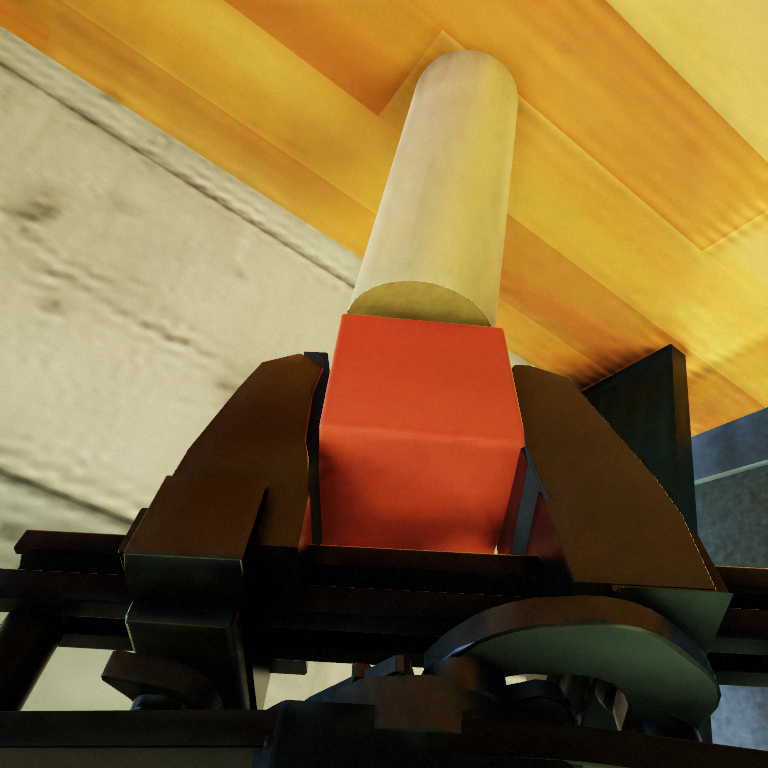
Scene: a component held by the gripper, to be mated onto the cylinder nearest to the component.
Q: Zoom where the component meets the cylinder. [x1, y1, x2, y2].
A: [210, 170, 660, 620]
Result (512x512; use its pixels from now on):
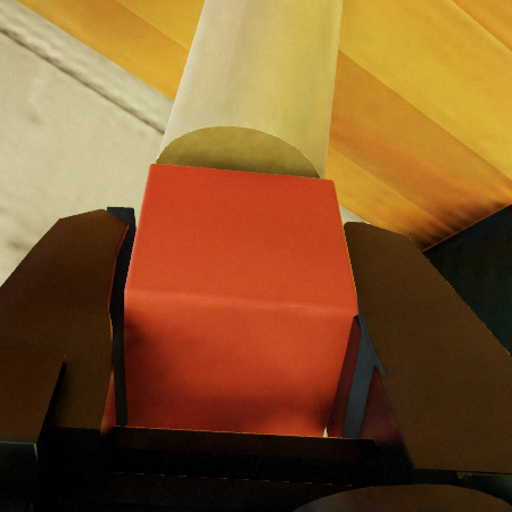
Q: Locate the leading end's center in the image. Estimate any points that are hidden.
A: (232, 244)
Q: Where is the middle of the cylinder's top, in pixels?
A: (236, 189)
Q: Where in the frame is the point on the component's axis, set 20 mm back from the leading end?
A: (231, 326)
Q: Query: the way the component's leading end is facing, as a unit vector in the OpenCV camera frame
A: [0.05, -0.60, 0.80]
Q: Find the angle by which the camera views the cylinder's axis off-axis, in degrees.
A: 48.9
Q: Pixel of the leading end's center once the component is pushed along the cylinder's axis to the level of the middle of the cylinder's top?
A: (239, 208)
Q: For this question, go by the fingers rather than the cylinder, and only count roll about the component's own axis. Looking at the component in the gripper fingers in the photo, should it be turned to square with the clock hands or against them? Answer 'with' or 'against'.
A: against
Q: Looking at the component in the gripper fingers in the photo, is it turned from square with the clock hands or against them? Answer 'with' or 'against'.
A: with
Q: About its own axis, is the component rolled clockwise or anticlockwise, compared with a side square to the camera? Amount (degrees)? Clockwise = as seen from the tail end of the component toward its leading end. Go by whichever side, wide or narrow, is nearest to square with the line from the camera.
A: 5.6 degrees clockwise
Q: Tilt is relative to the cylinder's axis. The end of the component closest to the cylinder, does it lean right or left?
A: It leans left.
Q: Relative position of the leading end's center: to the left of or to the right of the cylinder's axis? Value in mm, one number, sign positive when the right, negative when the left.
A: 1.0
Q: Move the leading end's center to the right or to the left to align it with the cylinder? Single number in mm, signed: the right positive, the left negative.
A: -1.0
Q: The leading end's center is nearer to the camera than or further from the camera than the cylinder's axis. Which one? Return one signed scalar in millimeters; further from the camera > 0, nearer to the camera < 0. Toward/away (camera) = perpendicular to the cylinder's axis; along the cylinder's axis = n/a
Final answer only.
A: 5.0
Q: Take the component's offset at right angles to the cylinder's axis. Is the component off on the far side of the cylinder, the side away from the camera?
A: Yes
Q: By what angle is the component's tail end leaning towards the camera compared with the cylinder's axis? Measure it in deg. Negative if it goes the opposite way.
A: 16.9
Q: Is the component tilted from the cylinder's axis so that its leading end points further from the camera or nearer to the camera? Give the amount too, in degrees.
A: 16.9 degrees further
